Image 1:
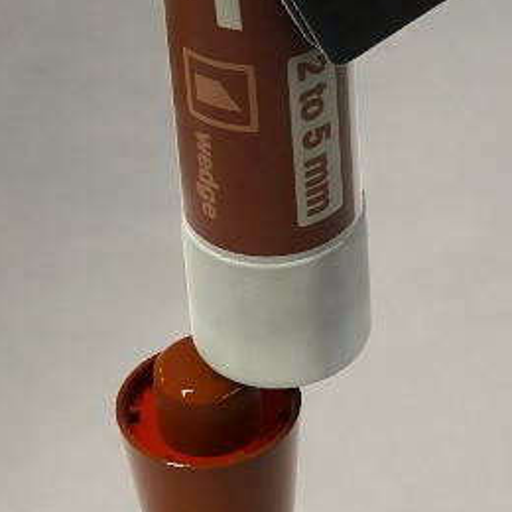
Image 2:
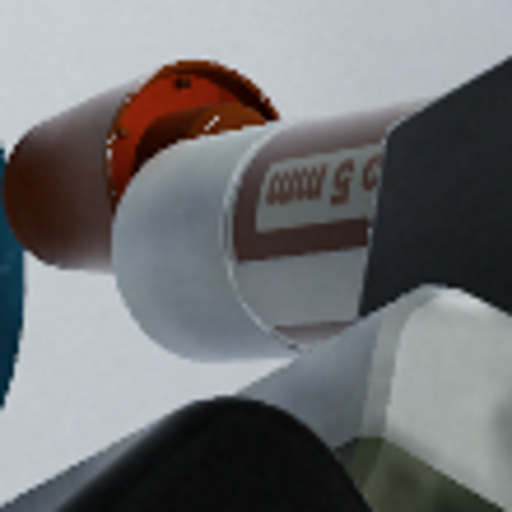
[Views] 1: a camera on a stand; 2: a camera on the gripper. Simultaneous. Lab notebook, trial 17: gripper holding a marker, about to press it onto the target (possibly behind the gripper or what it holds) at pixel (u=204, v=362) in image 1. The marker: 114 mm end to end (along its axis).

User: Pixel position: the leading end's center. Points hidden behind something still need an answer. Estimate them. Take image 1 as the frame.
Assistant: (281, 327)
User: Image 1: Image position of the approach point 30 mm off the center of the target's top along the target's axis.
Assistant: (178, 130)
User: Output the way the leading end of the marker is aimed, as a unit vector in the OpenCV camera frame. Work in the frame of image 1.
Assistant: [0.06, 0.72, 0.70]
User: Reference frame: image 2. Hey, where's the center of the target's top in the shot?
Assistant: (239, 163)
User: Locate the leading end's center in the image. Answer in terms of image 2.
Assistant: (207, 250)
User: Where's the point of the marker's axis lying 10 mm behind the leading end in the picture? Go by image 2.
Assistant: (276, 241)
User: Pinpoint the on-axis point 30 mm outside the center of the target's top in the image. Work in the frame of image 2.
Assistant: (468, 122)
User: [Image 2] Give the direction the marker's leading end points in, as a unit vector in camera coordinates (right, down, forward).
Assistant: [-0.63, 0.14, 0.77]
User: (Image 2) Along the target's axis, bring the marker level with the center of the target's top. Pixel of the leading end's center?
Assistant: (198, 251)
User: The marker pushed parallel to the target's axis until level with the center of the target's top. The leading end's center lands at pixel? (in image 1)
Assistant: (282, 337)
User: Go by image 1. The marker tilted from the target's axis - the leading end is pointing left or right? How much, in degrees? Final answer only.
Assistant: 0.6 deg left
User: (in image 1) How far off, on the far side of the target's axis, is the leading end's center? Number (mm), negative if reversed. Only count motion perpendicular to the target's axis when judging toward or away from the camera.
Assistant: 2
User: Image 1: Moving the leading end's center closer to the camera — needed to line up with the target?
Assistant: yes
